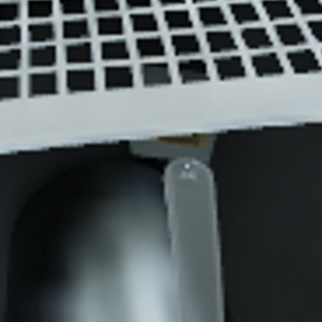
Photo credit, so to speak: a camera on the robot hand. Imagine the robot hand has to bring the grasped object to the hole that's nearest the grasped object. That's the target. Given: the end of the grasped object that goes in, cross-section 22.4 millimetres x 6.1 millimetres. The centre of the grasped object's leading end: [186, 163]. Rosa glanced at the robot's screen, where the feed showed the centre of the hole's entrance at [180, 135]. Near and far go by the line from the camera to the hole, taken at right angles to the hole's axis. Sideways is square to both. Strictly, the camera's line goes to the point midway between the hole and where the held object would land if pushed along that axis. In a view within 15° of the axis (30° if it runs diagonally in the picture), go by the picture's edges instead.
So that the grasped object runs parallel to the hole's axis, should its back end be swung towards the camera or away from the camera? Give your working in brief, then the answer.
If it were straight, the grasped object would be seen about 30° from end-on
It's seen about 24° from end-on
Its back end leans 30 - 24 = 6° towards the camera, so its leading end points away from the camera
=> away
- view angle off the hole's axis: 28°
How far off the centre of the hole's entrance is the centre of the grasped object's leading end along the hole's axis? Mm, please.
Can't tell exactly from this far: probably 16 to 53 mm. A closer look would help.
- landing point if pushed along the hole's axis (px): [180, 139]
